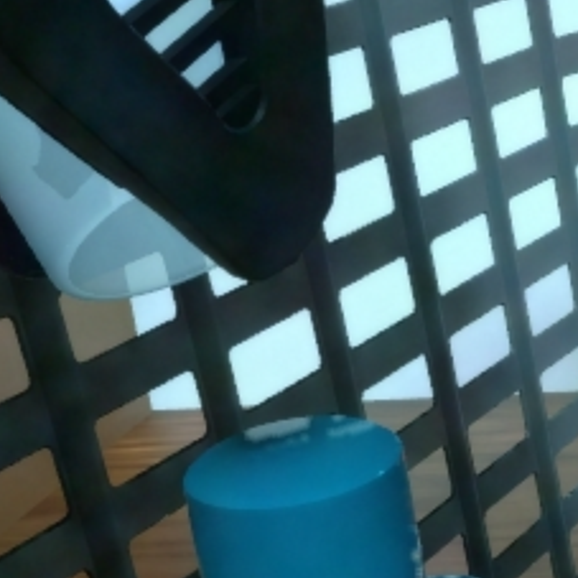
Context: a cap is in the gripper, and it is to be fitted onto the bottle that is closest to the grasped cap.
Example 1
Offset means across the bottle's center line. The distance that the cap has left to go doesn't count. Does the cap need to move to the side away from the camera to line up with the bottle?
Yes
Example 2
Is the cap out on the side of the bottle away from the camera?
No
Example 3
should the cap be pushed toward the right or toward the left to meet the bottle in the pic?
toward the right
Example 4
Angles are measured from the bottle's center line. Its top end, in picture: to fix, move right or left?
right
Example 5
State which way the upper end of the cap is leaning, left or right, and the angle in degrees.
Left, 15 degrees
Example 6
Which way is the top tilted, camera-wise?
Toward the camera.
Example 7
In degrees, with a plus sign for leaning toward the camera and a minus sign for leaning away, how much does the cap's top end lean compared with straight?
+9°
